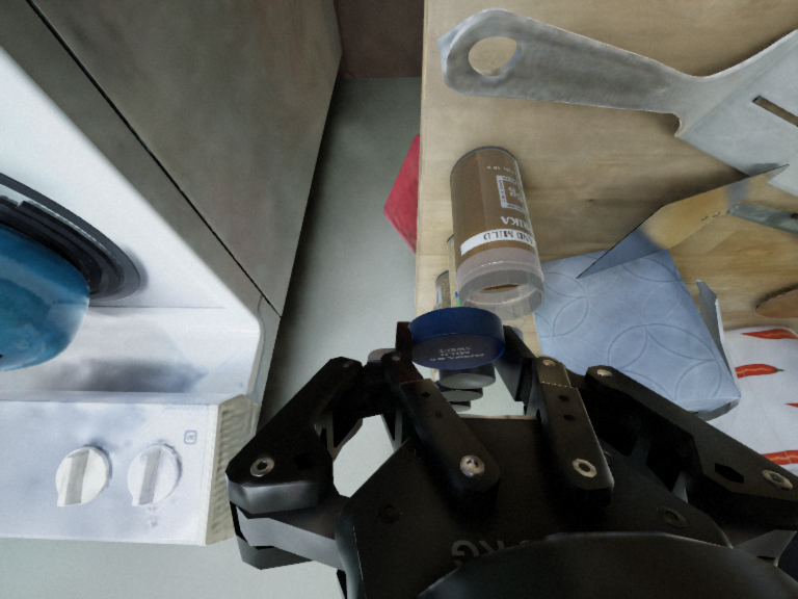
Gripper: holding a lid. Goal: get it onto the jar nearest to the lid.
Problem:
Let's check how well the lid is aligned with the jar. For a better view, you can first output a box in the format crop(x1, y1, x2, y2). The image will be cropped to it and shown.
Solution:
crop(240, 190, 570, 520)
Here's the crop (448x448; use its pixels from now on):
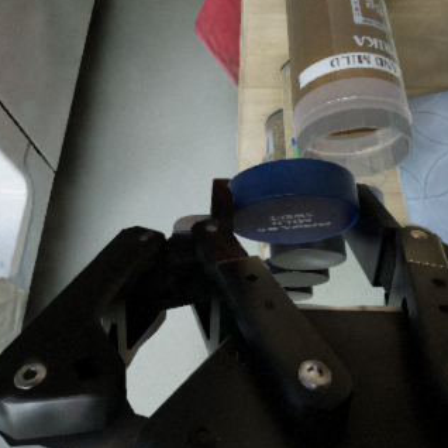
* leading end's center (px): [289, 189]
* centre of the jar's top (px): [354, 155]
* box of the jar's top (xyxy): [299, 125, 413, 179]
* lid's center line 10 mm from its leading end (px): [291, 214]
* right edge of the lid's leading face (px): [355, 182]
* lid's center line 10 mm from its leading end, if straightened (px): [291, 214]
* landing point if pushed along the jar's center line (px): [287, 160]
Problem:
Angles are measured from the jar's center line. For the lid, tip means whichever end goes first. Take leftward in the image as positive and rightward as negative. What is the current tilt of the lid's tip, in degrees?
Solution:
2°
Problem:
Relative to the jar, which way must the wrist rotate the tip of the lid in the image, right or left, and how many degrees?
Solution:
Right, 2 degrees
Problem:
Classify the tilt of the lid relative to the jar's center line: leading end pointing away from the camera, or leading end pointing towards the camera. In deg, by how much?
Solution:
1° away
